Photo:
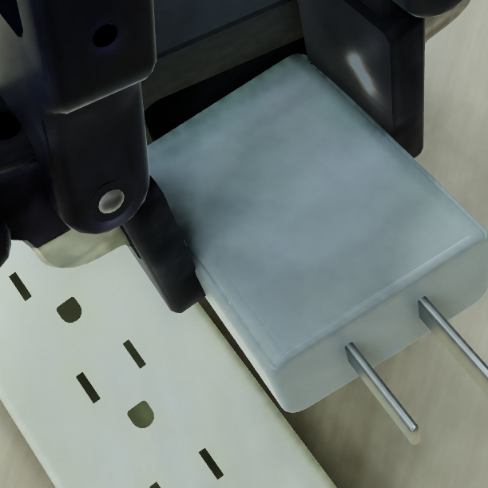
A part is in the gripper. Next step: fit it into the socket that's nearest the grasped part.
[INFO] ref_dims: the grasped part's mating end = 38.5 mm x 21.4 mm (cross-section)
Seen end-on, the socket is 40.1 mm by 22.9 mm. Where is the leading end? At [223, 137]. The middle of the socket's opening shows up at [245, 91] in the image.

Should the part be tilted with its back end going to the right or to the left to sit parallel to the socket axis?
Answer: left

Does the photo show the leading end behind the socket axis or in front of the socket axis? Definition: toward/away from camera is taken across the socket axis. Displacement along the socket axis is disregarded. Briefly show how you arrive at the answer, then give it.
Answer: Leading end at [223, 137], socket at [245, 91]
Gap along the axis ≈ 8.7 mm
Pushed straight in, it lands at [206, 98]
Its miss has a component of 10.4 px toward the viewer
Scale that way ≈ 2.23 px/mm
Offset = 10.4 / 2.23 = 4.7 mm
Answer: in front

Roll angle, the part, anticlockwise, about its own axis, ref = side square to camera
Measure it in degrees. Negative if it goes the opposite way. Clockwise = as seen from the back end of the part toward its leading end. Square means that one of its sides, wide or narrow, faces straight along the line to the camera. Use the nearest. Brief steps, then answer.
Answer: Across its leading end, its midline runs from [136, 193] to [312, 81]
Square to the camera, that would run from [143, 203] to [307, 69]
So it's rolled about 11° clockwise
Answer: -11

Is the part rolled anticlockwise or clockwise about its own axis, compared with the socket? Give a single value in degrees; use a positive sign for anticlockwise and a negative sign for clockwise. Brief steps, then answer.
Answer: Across its leading end, its midline runs from [136, 193] to [312, 81]
Matched to the socket, that would run from [135, 192] to [312, 82]
So it's rolled about 1° anticlockwise
Answer: 1

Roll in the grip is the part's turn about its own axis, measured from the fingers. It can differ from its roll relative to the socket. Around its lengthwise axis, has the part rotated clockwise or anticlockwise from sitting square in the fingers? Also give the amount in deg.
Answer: 1° anticlockwise

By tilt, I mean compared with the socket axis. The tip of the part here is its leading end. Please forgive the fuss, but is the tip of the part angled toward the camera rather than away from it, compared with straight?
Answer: No

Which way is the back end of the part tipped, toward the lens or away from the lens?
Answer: Toward the lens
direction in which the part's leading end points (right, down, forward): [-0.42, -0.69, 0.59]
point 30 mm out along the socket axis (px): [310, 230]
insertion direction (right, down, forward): [-0.34, -0.89, 0.31]
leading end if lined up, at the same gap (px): [263, 129]
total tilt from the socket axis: 21°
